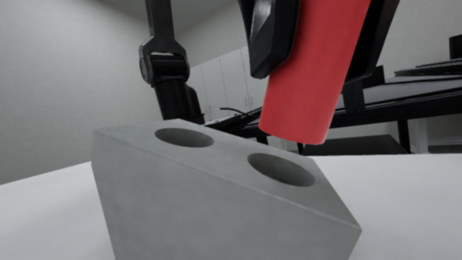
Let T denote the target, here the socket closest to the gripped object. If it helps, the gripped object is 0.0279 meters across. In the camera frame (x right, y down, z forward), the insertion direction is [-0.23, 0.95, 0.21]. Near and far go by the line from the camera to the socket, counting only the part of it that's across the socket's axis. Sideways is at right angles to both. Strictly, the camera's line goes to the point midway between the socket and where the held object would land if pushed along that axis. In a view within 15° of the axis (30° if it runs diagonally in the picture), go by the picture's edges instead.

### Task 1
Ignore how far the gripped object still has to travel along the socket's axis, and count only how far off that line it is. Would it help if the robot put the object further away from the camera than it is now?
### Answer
No
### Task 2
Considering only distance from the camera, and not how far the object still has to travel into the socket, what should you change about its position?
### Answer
Move it closer to the camera
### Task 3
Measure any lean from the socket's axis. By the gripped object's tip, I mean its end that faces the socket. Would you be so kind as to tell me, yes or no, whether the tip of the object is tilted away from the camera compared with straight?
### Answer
Yes
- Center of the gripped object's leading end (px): (289, 133)
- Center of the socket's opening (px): (279, 166)
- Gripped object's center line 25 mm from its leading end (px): (304, 75)
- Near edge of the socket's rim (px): (275, 180)
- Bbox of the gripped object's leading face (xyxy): [258, 125, 324, 145]
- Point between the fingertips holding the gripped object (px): (309, 74)
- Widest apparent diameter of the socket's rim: 72 px
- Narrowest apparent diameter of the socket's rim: 23 px
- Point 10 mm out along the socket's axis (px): (286, 145)
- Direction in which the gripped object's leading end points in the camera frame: [-0.17, 0.96, 0.24]
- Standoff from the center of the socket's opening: 14 mm
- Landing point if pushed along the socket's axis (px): (279, 163)
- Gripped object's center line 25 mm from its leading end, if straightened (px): (307, 76)
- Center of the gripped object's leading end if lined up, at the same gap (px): (289, 135)
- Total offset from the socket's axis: 5 mm
